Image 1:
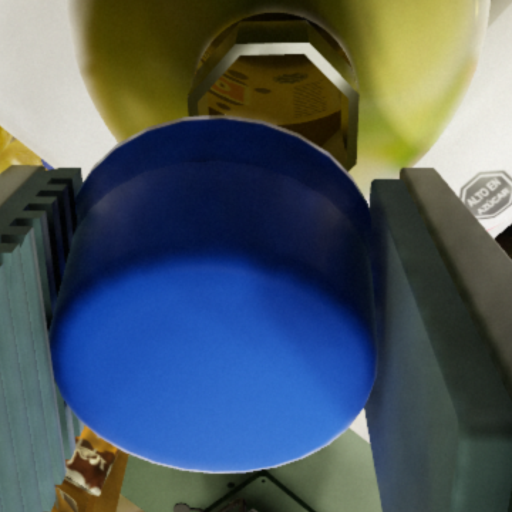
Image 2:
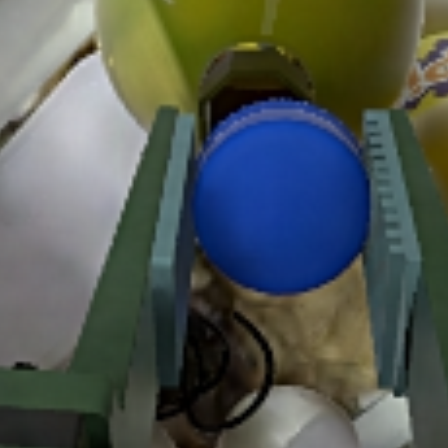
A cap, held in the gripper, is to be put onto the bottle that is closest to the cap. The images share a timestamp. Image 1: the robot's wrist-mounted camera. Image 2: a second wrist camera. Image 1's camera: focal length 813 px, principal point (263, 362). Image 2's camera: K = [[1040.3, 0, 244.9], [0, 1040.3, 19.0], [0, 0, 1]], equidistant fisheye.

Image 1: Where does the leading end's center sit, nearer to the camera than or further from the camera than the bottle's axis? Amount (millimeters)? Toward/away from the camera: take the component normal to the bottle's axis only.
2 mm further

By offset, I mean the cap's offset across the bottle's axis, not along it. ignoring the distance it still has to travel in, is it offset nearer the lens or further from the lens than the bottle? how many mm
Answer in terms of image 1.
further from the lens, 2 mm

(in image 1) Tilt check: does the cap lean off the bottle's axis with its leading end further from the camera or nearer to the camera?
nearer

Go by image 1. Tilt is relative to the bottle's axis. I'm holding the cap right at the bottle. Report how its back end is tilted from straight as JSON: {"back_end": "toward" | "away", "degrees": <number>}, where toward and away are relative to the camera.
{"back_end": "away", "degrees": 13}
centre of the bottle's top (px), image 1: (272, 131)
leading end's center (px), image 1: (223, 252)
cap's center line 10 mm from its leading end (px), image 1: (217, 318)
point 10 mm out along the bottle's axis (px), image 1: (271, 156)
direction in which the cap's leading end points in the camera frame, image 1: [0.02, -0.73, 0.69]
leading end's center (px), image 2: (281, 188)
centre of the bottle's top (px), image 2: (256, 122)
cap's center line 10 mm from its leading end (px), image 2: (282, 200)
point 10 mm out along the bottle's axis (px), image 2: (255, 140)
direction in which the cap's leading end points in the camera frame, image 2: [0.02, -0.04, 1.00]
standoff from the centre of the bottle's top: 36 mm
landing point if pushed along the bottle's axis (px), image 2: (279, 116)
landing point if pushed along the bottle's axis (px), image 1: (238, 141)

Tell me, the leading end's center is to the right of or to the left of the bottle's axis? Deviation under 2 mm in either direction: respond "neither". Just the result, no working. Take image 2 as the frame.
right
